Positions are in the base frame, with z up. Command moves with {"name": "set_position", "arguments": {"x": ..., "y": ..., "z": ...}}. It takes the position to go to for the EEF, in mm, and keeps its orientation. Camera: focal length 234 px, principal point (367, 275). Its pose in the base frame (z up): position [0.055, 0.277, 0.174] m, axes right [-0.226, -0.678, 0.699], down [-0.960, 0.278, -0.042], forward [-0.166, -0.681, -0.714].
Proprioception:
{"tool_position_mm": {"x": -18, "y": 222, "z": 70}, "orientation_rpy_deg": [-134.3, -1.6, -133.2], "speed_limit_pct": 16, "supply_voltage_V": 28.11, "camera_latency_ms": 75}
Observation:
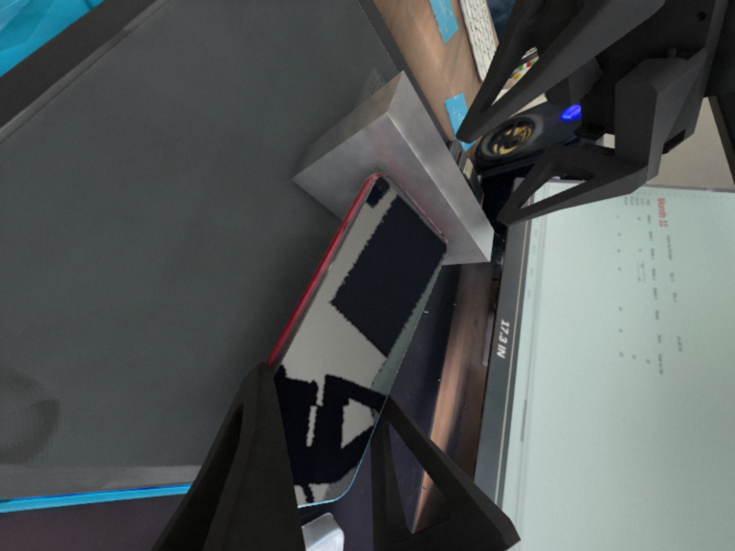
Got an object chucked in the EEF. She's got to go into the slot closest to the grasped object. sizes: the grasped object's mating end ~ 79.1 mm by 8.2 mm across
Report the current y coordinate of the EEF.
222 mm
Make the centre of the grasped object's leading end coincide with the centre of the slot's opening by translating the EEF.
{"name": "set_position", "arguments": {"x": -17, "y": 221, "z": 67}}
